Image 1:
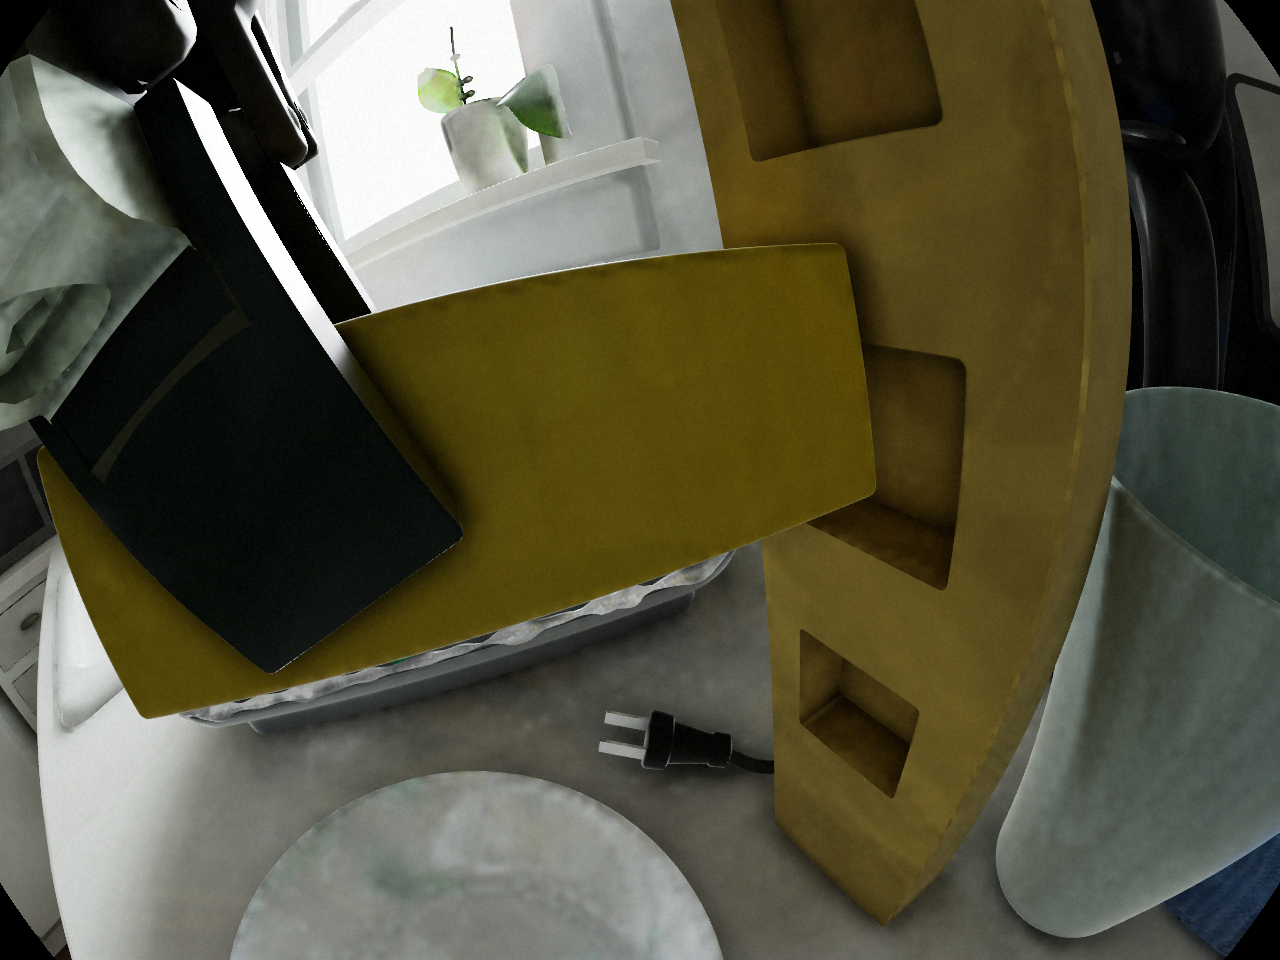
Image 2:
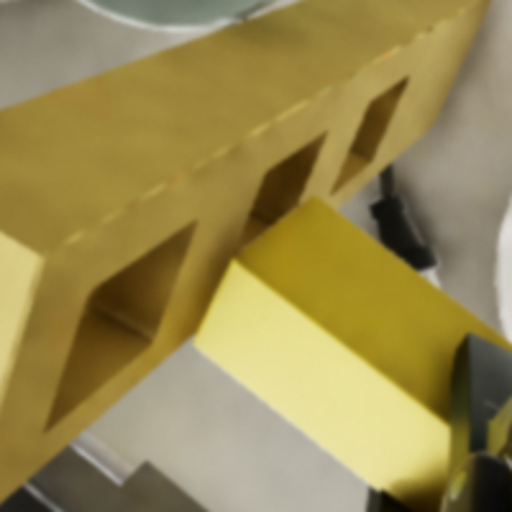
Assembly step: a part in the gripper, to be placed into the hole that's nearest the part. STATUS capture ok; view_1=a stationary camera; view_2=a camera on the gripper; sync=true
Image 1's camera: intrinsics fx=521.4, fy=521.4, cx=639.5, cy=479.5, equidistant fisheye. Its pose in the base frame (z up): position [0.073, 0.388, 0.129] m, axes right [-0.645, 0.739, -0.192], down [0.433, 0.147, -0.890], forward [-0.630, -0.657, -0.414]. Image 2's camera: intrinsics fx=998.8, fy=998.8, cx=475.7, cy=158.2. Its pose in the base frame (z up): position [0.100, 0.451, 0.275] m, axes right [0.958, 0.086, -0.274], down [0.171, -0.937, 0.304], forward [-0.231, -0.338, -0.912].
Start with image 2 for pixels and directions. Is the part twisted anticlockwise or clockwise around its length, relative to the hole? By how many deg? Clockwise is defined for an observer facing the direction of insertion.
Anticlockwise, 9 deg
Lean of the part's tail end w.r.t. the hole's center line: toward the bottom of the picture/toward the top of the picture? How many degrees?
Down, 7 deg
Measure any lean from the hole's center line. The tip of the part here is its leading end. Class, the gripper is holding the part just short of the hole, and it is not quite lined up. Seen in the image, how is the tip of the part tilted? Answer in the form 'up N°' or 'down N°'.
up 7°
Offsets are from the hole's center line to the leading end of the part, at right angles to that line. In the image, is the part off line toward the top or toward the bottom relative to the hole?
Toward the bottom
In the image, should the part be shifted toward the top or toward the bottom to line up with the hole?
Toward the top
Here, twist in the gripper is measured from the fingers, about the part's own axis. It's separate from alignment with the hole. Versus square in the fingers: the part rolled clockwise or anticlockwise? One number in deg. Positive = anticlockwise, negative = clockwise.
+14
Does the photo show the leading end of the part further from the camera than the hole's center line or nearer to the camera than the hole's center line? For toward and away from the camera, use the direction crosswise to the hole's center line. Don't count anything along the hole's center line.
Nearer
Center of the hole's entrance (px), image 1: (865, 456)
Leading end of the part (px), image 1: (794, 370)
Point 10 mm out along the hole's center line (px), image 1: (812, 485)
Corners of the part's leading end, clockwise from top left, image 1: (723, 279), (847, 240), (880, 495), (754, 461)
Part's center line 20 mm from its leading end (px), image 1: (650, 403)
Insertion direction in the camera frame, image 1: [0.86, -0.36, 0.37]
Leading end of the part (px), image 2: (253, 266)
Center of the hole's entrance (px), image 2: (276, 205)
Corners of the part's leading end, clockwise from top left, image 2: (231, 255), (314, 190), (270, 275), (189, 345)
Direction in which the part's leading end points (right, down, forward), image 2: [-0.80, -0.59, 0.11]
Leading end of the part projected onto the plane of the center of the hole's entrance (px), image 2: (238, 257)
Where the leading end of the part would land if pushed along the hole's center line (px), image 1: (813, 364)
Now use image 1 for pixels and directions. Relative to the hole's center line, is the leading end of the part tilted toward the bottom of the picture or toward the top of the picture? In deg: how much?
Down, 6 deg
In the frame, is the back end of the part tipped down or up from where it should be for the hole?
up
